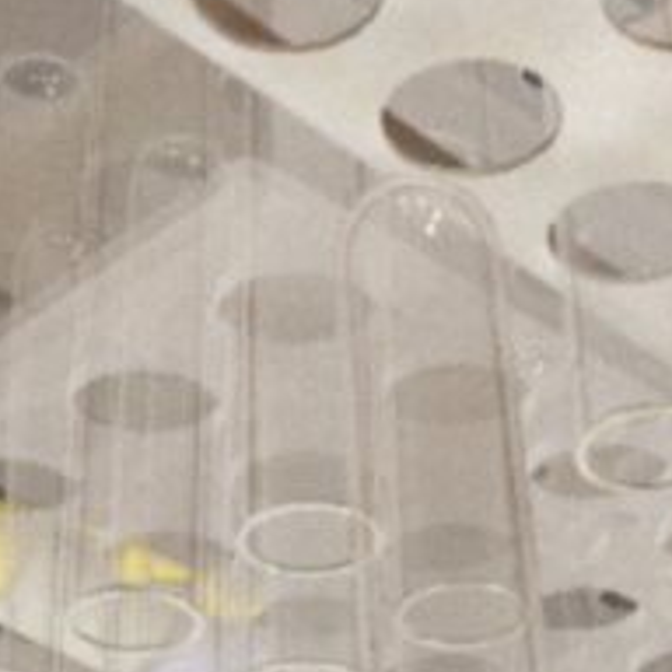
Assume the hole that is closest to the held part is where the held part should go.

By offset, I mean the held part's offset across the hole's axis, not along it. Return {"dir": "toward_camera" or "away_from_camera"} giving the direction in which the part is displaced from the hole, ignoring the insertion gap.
{"dir": "away_from_camera"}

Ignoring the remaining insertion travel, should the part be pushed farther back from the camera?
No.

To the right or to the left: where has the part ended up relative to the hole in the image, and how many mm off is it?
To the left, 4.5 mm

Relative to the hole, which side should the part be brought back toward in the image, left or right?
Right

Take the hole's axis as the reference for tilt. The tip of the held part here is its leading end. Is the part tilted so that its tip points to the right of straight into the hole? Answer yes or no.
no
